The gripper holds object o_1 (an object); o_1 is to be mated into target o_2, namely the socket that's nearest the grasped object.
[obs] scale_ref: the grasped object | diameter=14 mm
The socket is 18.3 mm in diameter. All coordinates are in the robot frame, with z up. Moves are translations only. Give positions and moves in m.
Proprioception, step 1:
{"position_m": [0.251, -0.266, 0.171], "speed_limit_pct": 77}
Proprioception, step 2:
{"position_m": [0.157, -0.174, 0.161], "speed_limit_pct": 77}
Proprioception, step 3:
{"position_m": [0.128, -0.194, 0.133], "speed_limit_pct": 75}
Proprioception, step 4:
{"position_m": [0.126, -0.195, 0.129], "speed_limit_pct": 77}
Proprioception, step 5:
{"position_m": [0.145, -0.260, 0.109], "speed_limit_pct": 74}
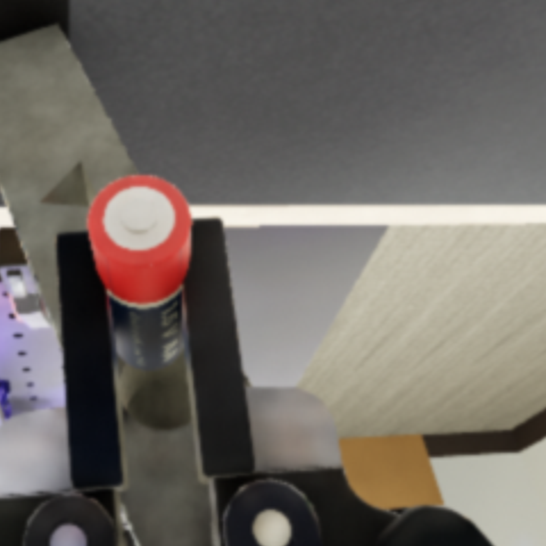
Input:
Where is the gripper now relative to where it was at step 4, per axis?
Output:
[0.019, -0.065, -0.020]

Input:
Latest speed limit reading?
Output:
74%

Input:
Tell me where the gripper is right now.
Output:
[0.145, -0.260, 0.109]
